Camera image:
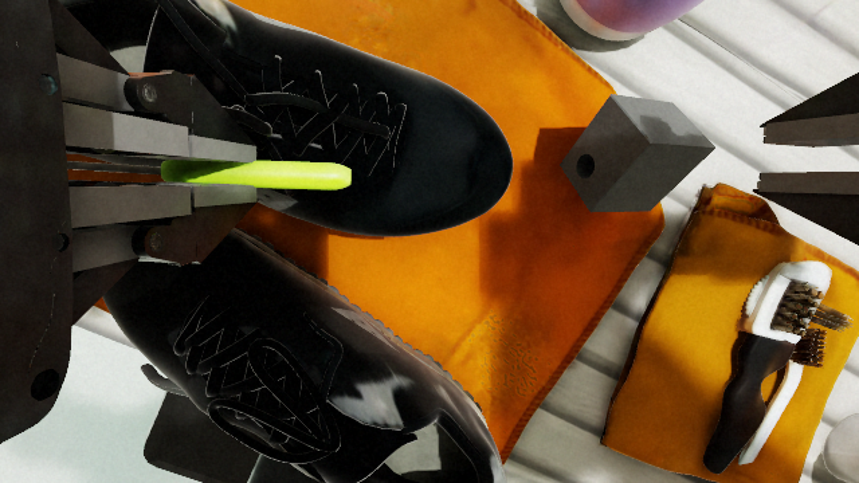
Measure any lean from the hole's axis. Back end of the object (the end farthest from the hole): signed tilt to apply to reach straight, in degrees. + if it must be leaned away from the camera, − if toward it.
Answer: -15°

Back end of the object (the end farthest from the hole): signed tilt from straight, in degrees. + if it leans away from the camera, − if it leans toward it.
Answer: 15°

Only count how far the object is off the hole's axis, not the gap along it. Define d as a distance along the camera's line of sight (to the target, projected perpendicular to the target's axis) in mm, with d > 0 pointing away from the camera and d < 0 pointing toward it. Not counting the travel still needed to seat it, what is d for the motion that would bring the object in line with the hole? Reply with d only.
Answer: 7

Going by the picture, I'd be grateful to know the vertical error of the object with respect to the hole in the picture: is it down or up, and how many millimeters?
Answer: Down, 8 mm
